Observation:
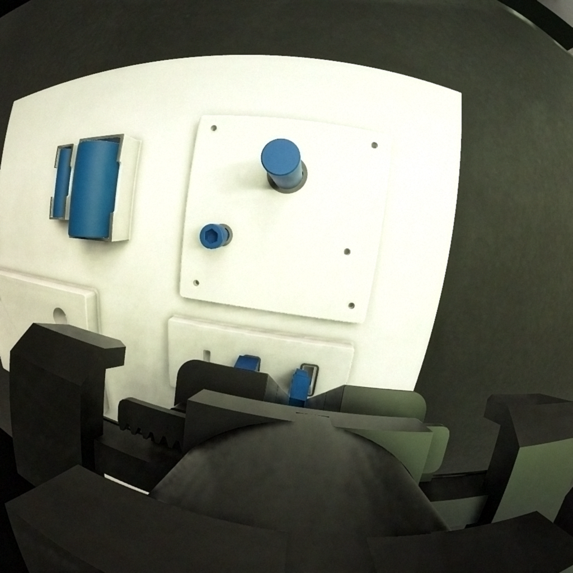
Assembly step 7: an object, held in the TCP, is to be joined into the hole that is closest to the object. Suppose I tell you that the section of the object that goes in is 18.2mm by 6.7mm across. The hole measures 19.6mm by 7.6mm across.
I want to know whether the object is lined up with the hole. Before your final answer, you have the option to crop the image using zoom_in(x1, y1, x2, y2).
zoom_in(250, 330, 350, 430)
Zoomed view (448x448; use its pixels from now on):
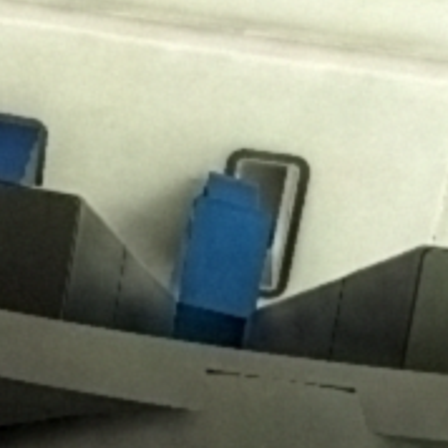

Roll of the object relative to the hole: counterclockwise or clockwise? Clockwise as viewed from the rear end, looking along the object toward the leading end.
clockwise

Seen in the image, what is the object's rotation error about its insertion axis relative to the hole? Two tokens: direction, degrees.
clockwise 7

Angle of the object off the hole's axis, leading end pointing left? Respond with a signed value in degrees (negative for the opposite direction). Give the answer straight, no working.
-1

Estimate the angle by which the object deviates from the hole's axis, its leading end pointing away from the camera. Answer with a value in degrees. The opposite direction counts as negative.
0

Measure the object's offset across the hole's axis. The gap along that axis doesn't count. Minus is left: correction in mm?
5.5 mm

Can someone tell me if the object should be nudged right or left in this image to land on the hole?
It should be nudged right.

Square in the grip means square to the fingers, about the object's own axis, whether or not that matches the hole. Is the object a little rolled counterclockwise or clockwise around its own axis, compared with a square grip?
clockwise

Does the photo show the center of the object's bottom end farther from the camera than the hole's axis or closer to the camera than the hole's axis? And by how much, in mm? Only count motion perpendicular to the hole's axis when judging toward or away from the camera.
0.4 mm closer

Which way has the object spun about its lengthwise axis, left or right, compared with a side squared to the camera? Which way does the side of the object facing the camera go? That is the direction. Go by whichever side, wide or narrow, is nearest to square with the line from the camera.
right

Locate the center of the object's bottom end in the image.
(216, 233)

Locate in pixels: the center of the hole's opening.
(257, 226)

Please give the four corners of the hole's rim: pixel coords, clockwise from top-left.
(240, 160), (296, 168), (273, 288), (219, 281)

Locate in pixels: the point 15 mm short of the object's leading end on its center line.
(210, 293)

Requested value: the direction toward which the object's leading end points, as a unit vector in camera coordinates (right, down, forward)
[0.09, -0.21, 0.97]

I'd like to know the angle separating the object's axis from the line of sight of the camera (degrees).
31

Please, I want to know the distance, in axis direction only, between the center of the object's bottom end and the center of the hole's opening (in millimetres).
2.9

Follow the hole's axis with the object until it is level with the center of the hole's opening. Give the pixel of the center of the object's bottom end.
(217, 222)
